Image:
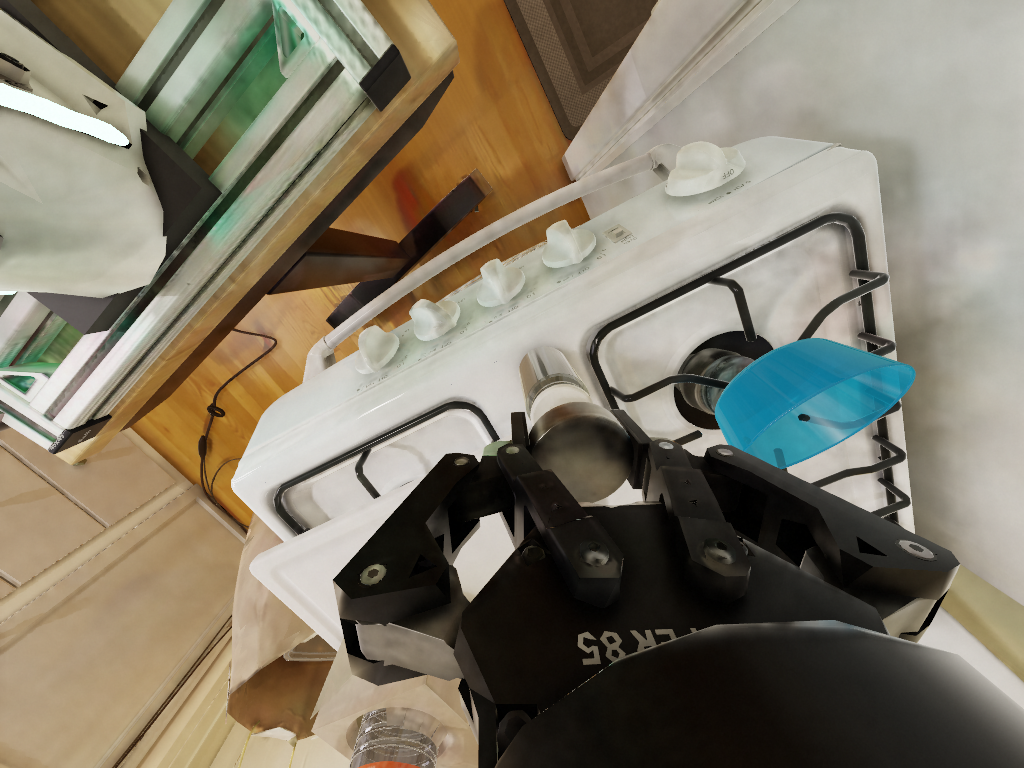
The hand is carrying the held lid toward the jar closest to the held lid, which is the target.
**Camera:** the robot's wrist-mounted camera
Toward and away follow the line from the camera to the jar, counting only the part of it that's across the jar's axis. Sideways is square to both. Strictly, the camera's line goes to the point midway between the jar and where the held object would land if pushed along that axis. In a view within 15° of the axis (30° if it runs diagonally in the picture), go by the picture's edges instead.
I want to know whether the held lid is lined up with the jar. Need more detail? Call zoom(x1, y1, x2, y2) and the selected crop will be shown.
zoom(480, 310, 680, 510)
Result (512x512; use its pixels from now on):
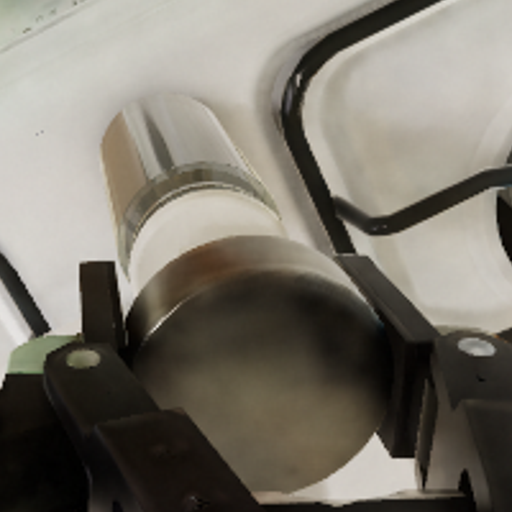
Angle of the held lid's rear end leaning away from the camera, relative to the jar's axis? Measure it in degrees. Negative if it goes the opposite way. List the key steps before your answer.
If it were straight, the held lid would be seen about 33° from end-on
It's seen about 33° from end-on
Its rear end leans 33 - 33 = 0°
Answer: 0
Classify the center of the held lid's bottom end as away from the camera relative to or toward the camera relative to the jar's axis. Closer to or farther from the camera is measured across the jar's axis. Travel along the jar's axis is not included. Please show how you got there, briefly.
Leading end at (242, 346), jar at (214, 275)
Gap along the axis ≈ 50.2 mm
Pushed straight on, it lands at (195, 233)
Its miss has a component of 46.4 px toward the camera
Scale that way ≈ 3.88 px/mm
Offset = 46.4 / 3.88 = 12.0 mm
Answer: toward
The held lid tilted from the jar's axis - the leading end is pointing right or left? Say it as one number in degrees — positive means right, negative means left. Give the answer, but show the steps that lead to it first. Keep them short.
Leading end at (242, 346)
10 mm back along its center line: (255, 378)
If it were straight, that would be at (255, 378)
The difference has a component of 0.3 px right
At about 6.13 px/mm, that's 0.3 / 6.13 = 0.0 mm
Its rear end leans asin(0.0 / 10) = 0° that way
Answer: 0
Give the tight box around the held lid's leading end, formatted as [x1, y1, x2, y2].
[118, 233, 365, 449]
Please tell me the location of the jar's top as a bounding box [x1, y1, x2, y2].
[131, 197, 296, 348]
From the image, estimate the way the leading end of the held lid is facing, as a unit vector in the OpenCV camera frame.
[-0.05, -0.35, 0.94]
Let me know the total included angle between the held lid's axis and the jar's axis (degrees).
0°
